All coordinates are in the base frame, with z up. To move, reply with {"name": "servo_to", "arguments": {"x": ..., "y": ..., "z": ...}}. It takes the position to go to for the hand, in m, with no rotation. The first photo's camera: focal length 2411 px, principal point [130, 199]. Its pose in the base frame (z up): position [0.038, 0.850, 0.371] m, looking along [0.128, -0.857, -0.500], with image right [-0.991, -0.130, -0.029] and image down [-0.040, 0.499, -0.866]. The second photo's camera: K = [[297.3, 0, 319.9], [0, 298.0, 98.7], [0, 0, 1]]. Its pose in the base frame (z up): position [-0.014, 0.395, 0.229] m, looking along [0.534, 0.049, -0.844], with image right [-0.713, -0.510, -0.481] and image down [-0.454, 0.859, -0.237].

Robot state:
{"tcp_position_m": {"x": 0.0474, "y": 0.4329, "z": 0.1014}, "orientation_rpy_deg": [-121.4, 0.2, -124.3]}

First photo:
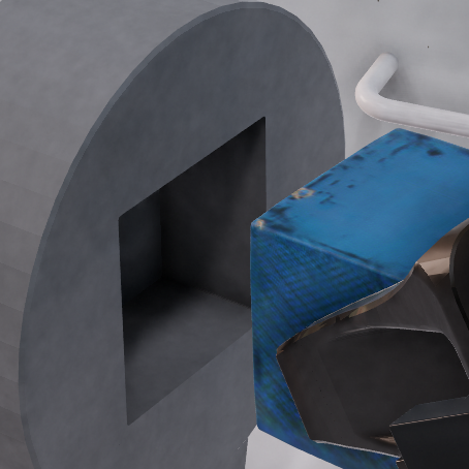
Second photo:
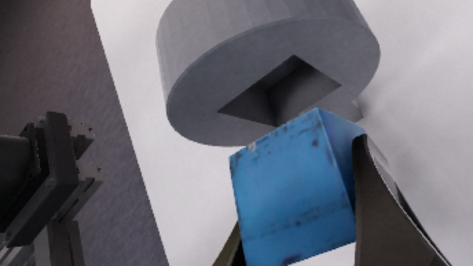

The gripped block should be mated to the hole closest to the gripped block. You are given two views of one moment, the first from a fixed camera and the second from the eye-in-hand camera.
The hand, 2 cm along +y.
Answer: {"name": "servo_to", "arguments": {"x": 0.0474, "y": 0.4529, "z": 0.1014}}

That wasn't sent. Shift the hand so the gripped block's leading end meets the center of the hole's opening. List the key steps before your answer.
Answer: Now at {"x": 0.0474, "y": 0.4329, "z": 0.1014}
Move by {"x": 0.0282, "y": -0.0116, "z": -0.0070}
x: 0.0474 + 0.0282 = 0.0756
y: 0.4329 - 0.0116 = 0.4213
z: 0.1014 - 0.0070 = 0.0944
Answer: {"name": "servo_to", "arguments": {"x": 0.0756, "y": 0.4213, "z": 0.0944}}
